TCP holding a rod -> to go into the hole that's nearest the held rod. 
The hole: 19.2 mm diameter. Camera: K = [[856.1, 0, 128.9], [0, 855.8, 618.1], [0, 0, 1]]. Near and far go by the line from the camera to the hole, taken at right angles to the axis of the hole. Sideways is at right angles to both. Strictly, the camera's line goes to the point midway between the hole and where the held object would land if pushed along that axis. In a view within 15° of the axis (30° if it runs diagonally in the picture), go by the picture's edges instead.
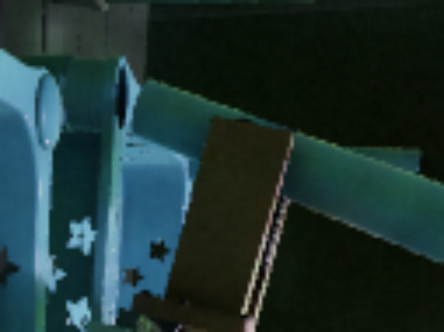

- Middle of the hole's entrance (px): (122, 96)
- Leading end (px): (139, 107)
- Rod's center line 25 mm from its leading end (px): (206, 132)
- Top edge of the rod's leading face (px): (147, 78)
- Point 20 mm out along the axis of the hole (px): (179, 99)
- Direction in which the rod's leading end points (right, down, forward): [-0.90, -0.42, 0.13]
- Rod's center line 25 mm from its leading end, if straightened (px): (212, 110)
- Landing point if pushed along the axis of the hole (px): (119, 106)

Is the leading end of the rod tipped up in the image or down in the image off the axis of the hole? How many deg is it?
15.0° up

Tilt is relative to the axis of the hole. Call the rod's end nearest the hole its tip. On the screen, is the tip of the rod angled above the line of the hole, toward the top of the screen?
Yes

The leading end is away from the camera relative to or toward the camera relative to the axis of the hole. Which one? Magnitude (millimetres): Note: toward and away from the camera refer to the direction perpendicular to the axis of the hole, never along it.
Can't tell exactly from this view: probably between 23.0 mm toward and 1.0 mm toward. I'd look again from closer, or from another side.
